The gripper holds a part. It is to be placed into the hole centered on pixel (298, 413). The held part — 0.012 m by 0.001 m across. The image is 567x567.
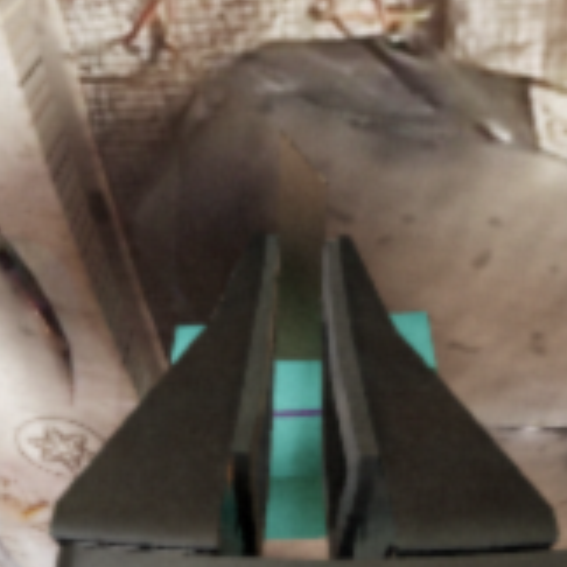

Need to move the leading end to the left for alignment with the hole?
yes
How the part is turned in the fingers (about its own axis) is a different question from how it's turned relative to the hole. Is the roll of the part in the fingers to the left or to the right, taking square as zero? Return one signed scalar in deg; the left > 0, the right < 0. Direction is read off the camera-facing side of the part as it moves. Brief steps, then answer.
Across its leading end, its midline runs from (272, 360) to (321, 360)
Square in the fingers, that would run from (272, 359) to (321, 360)
So it's rolled about 1° to the right
=> -1
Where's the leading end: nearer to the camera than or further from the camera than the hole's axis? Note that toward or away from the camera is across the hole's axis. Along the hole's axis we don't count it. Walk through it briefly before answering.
Leading end at (296, 360), hole at (298, 413)
Gap along the axis ≈ 10.1 mm
Pushed straight in, it lands at (300, 385)
Its miss has a component of 27.0 px further from the camera
Scale that way ≈ 3.06 px/mm
Offset = 27.0 / 3.06 = 8.8 mm
=> further
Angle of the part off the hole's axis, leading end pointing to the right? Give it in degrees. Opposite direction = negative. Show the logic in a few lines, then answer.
Leading end at (296, 360)
50 mm back along its center line: (298, 196)
If it were straight, that would be at (272, 195)
The difference has a component of 26.3 px to the right
At about 4.99 px/mm, that's 26.3 / 4.99 = 5.3 mm
Its back end leans asin(5.3 / 50) = 6° that way, so its leading end points to the left
=> -6
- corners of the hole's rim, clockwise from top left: (273, 411), (324, 409), (324, 414), (273, 417)
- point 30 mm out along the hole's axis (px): (285, 331)
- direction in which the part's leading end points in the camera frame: [-0.03, 0.73, 0.68]
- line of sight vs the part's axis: 41°
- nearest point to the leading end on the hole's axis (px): (294, 388)
